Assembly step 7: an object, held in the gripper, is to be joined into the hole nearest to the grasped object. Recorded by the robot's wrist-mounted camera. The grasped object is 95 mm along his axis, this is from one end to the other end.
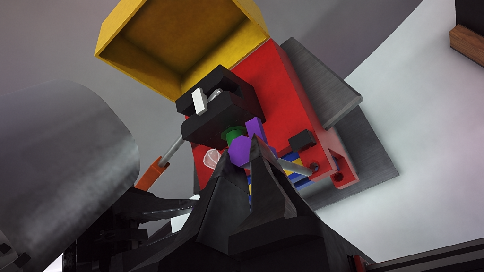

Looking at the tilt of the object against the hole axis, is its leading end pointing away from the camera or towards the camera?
away

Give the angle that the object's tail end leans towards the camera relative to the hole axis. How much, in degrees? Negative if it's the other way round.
+2

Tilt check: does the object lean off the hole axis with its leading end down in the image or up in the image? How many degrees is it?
1° up

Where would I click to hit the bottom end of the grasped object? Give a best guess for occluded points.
(311, 173)

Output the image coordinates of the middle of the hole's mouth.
(312, 166)

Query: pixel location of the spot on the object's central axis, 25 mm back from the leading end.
(297, 168)

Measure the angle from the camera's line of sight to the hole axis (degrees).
25

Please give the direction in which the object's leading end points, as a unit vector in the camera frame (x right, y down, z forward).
[0.58, 0.23, 0.78]

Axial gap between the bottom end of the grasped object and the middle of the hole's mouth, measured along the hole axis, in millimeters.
3.0 mm

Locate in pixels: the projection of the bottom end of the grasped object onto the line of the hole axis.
(311, 166)

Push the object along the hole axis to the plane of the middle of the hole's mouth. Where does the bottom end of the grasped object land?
(312, 173)

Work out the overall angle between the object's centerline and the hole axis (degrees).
2
